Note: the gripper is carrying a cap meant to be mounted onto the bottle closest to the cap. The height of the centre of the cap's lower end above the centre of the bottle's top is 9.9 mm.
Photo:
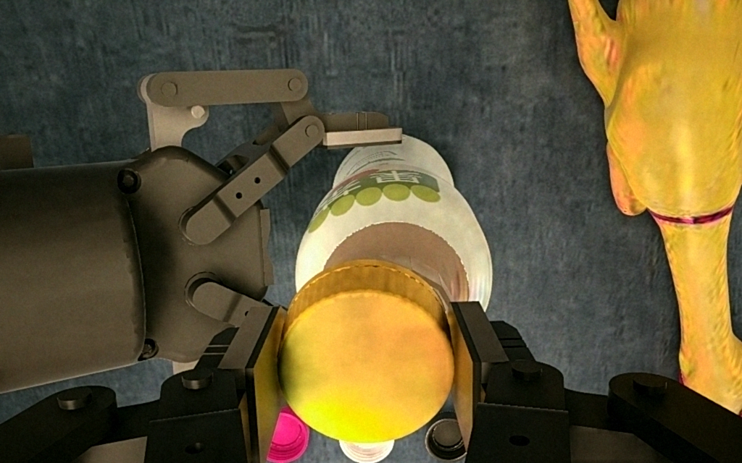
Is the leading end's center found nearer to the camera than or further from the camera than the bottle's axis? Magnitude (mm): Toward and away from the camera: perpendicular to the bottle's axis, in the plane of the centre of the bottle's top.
3.2 mm nearer
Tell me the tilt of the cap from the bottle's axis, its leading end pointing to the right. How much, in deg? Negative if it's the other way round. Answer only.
0
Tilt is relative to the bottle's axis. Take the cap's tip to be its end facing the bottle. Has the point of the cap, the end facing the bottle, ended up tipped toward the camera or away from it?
Toward the camera
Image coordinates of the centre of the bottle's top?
(393, 331)
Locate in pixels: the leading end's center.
(366, 334)
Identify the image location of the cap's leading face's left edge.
(284, 335)
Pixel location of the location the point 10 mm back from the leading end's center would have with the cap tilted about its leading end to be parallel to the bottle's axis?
(365, 350)
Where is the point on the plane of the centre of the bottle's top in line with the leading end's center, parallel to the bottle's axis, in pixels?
(367, 319)
